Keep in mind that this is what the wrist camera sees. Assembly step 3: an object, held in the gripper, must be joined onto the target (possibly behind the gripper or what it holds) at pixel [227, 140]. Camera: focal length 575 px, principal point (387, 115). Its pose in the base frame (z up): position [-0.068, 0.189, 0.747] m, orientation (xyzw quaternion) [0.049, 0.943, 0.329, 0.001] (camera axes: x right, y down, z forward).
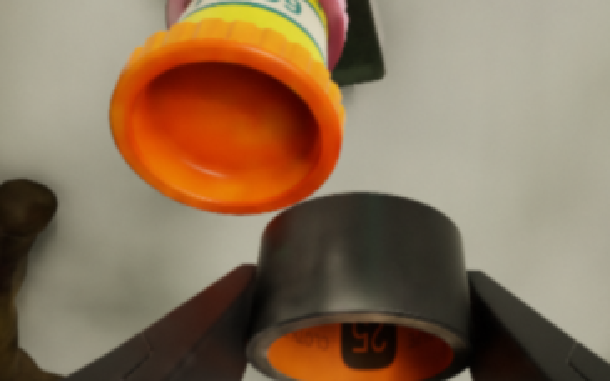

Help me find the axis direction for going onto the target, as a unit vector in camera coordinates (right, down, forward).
[-0.03, -0.62, 0.78]
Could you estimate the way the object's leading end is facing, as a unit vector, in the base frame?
[-0.04, -0.15, -0.99]
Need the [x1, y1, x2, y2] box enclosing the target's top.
[108, 43, 340, 217]
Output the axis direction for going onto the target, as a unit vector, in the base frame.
[0.00, 0.00, -1.00]
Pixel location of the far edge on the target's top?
(225, 217)
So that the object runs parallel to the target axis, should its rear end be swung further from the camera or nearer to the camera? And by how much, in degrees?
nearer, 9 degrees
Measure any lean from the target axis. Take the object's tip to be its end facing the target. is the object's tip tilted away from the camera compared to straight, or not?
no
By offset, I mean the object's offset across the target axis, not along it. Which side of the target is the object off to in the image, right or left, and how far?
Right, 32.8 mm
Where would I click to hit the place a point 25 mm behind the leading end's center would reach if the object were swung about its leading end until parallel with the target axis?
(361, 348)
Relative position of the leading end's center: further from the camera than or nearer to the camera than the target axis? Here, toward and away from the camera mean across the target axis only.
further
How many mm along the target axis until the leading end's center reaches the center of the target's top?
10.3 mm
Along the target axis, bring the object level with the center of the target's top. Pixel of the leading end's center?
(362, 214)
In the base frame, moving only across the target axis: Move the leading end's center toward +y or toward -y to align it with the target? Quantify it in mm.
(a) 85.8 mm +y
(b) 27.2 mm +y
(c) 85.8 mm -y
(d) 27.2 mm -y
d
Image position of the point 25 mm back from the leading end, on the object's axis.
(358, 357)
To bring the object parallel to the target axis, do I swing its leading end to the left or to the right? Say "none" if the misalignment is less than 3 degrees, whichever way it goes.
none
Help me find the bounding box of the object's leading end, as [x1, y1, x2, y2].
[260, 190, 462, 291]
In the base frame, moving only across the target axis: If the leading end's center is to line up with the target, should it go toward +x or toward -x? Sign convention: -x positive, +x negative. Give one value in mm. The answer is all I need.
-26.3
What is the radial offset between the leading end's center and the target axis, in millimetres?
37.8 mm
